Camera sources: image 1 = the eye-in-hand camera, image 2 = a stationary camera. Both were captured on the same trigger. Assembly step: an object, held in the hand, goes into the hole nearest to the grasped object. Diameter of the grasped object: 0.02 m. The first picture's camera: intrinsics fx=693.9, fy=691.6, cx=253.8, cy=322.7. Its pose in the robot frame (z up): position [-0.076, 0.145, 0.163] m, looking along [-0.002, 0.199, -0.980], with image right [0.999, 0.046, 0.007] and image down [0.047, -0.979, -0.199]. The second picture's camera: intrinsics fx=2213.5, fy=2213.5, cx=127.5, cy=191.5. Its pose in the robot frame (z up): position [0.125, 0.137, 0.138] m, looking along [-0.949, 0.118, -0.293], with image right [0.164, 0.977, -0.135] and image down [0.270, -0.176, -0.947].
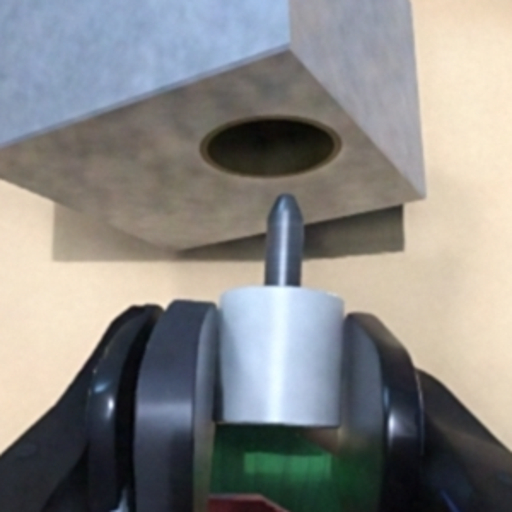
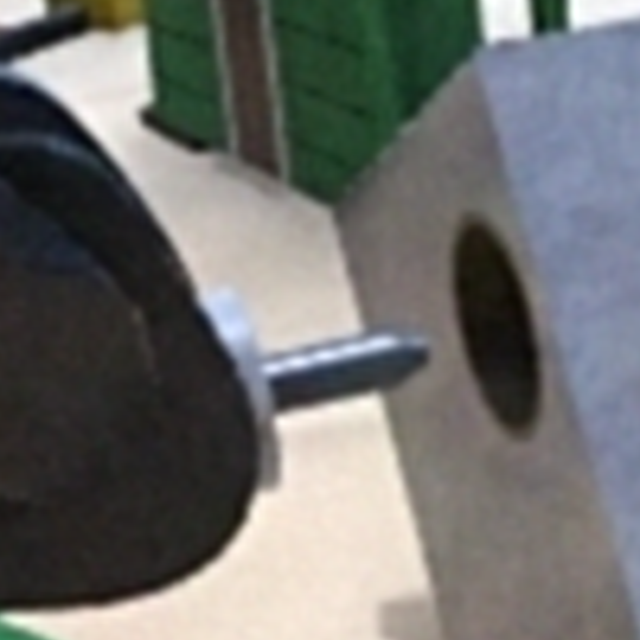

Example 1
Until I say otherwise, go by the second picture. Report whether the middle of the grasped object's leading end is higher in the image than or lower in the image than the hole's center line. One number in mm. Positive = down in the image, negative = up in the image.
0.9

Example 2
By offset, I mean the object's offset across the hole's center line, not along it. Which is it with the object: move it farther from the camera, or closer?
Move it farther from the camera, 2.2 mm.

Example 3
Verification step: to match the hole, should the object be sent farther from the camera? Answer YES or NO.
YES

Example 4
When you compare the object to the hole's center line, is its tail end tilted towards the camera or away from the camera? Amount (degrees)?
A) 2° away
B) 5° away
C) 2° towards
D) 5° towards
B

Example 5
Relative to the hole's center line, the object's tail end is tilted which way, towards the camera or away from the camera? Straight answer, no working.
away
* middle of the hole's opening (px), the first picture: (270, 149)
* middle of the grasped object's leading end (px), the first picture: (286, 195)
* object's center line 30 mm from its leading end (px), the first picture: (277, 377)
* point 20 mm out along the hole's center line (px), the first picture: (274, 265)
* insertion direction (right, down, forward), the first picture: [-0.03, -0.98, 0.20]
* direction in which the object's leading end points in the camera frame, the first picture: [0.05, -0.99, 0.16]
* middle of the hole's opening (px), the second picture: (494, 327)
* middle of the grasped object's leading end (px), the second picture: (426, 351)
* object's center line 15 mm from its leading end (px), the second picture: (278, 384)
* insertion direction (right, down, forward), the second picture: [0.96, -0.19, 0.19]
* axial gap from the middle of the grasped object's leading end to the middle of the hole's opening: 8.2 mm
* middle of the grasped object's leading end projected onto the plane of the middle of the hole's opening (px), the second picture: (504, 334)
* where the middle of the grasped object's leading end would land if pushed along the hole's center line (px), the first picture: (284, 149)
